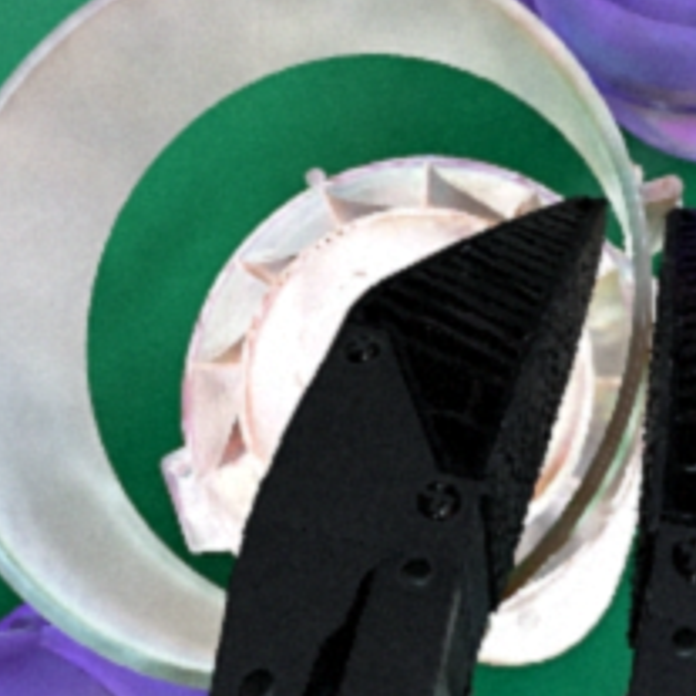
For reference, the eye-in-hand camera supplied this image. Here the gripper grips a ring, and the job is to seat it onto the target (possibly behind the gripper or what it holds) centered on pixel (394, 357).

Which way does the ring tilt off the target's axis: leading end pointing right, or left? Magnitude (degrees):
1 degree right
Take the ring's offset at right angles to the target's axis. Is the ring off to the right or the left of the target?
It's off to the left.
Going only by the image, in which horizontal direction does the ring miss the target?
Leftward
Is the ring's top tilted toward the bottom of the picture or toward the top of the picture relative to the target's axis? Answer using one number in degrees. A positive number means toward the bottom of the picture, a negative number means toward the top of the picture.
+8
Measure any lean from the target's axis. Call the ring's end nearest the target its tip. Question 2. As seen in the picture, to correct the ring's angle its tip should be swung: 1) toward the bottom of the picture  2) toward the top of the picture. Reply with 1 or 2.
1
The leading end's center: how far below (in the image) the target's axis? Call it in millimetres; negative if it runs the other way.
-2.9
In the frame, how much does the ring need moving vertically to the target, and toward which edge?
2.9 mm, toward the bottom edge
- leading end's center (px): (346, 322)
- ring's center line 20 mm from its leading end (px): (315, 308)
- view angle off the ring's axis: 19 degrees
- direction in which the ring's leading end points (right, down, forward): [0.18, 0.16, 0.97]
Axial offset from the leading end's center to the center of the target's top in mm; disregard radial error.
Unclear from this far: probably 6 to 25 mm. A closer look would help.
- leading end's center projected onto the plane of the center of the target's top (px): (370, 346)
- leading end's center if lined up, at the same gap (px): (373, 334)
